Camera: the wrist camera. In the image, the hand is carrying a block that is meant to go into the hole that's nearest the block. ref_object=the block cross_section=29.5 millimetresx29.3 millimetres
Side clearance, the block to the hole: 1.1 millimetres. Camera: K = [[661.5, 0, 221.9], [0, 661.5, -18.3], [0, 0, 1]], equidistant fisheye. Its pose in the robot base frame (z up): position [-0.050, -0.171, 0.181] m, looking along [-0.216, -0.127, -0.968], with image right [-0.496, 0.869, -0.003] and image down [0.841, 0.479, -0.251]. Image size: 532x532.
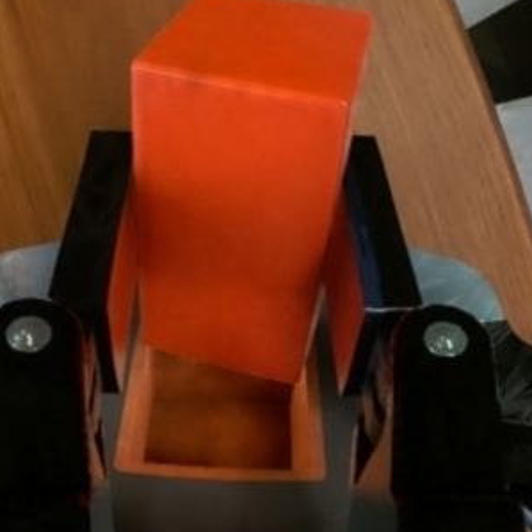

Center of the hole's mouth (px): (223, 398)
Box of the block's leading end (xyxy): [140, 246, 329, 388]
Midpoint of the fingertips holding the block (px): (232, 174)
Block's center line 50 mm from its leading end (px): (259, 93)
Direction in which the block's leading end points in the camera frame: [-0.04, 0.93, 0.36]
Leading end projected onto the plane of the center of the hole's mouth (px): (237, 344)
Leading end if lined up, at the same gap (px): (226, 366)

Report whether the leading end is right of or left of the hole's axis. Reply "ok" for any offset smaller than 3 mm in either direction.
ok

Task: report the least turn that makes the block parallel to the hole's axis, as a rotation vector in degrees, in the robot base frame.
[0, -1, 0]

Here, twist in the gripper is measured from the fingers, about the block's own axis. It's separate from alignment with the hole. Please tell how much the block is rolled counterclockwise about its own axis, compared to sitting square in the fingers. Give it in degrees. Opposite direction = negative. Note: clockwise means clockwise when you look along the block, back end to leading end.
-18

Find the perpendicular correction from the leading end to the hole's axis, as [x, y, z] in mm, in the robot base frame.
[8.1, 1.4, 11.5]

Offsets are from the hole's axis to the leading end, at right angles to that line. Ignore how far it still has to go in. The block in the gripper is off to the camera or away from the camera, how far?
Away from the camera, 14.0 mm.

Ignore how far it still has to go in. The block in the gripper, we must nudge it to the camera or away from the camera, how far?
To the camera, 14.0 mm.

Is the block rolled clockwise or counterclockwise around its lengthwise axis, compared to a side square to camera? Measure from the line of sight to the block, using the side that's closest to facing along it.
Clockwise

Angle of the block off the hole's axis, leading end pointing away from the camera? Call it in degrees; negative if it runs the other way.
1

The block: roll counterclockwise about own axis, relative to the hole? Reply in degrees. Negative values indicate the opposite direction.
-15

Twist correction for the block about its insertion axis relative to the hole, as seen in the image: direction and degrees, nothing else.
counterclockwise 15°
